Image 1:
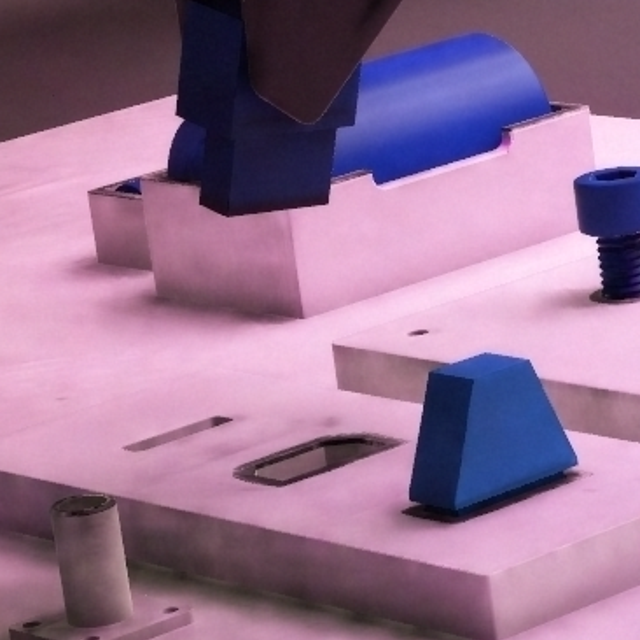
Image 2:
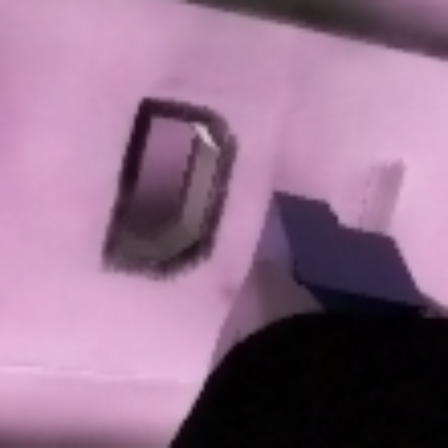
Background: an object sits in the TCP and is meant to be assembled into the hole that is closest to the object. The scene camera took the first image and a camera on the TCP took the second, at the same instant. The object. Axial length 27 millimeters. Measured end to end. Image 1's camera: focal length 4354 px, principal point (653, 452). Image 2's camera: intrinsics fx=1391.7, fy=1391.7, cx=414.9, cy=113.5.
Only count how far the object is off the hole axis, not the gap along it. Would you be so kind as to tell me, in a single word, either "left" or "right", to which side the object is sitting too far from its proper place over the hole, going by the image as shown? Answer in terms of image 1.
left
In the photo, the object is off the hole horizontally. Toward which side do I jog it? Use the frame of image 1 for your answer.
The right side
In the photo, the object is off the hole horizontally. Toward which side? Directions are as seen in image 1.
The left side
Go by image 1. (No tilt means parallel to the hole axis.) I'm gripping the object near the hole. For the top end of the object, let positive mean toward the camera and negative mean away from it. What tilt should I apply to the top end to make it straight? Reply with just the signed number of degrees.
-5
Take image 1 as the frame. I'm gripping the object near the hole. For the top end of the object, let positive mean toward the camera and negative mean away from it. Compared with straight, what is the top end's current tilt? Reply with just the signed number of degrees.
5
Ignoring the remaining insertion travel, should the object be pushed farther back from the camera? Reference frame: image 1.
No.
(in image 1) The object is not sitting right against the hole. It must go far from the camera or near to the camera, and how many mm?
Near to the camera, by 0.9 mm.
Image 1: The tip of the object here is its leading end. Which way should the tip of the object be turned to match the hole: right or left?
Right
